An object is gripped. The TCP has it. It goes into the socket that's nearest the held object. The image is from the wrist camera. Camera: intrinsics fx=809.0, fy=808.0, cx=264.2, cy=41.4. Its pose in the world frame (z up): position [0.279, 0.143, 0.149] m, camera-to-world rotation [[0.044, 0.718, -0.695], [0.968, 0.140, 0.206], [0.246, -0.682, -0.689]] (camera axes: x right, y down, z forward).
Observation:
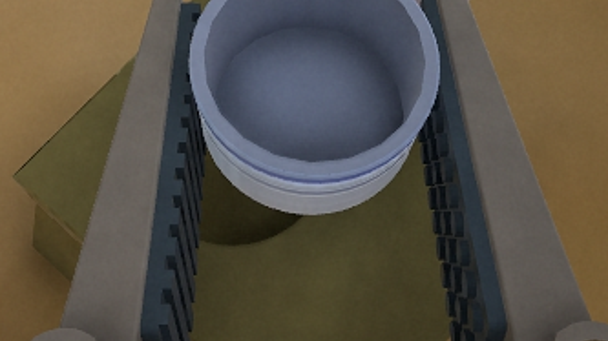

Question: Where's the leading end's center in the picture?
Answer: (307, 114)
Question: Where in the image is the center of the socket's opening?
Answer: (233, 148)
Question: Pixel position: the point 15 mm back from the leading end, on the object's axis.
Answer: (312, 74)
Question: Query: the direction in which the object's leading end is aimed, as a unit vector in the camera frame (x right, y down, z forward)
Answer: [0.00, 0.46, 0.89]
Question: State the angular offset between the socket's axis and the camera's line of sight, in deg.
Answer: 19
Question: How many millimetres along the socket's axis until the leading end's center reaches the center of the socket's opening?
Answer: 29.7 mm
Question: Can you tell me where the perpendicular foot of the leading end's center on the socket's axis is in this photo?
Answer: (228, 87)
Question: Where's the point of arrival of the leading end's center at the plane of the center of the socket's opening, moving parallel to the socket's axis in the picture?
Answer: (299, 171)
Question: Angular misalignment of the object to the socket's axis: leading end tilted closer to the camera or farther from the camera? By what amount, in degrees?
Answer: 0 deg
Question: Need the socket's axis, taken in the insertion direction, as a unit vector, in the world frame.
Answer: [-0.30, 0.24, -0.92]
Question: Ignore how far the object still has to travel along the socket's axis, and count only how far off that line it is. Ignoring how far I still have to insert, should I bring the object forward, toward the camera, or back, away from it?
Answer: I should bring it back.
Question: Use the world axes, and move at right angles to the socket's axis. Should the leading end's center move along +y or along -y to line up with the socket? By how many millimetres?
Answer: 12.4 mm -y
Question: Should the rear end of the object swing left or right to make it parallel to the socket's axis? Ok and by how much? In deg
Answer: 1 deg right
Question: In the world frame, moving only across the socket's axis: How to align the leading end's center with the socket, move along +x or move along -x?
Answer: -x
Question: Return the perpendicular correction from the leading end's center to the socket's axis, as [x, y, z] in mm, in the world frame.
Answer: [-4.9, -12.4, -1.6]
